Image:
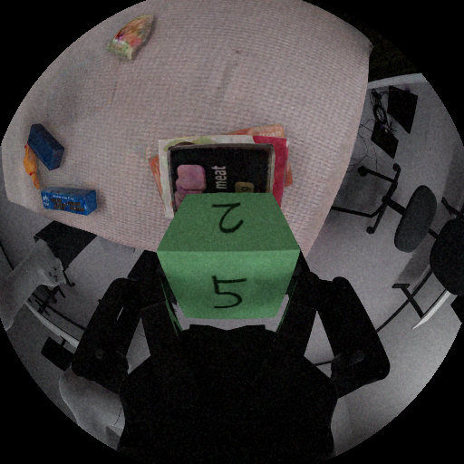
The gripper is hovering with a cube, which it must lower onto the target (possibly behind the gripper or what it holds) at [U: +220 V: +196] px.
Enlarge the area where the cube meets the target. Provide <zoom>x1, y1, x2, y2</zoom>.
<zoom>100, 120, 330, 350</zoom>
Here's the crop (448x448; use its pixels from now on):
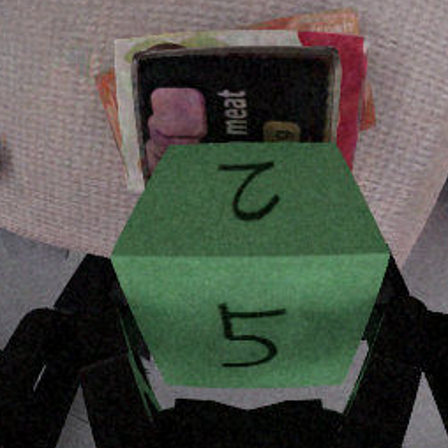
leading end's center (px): (253, 212)
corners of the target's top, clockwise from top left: (128, 67), (341, 62), (327, 224), (150, 224)
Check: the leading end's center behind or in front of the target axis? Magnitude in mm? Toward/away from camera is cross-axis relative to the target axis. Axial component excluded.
27.2 mm behind
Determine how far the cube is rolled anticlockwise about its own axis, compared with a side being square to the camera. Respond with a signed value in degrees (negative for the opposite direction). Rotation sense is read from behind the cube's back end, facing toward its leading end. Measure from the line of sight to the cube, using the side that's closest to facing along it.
1.9
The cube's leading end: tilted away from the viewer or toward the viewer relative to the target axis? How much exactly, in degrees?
4.8° toward
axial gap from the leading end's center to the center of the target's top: 6.3 mm
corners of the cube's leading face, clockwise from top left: (168, 144), (336, 142), (320, 265), (189, 267)
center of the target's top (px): (234, 148)
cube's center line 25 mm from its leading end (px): (253, 247)
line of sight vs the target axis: 18.8°
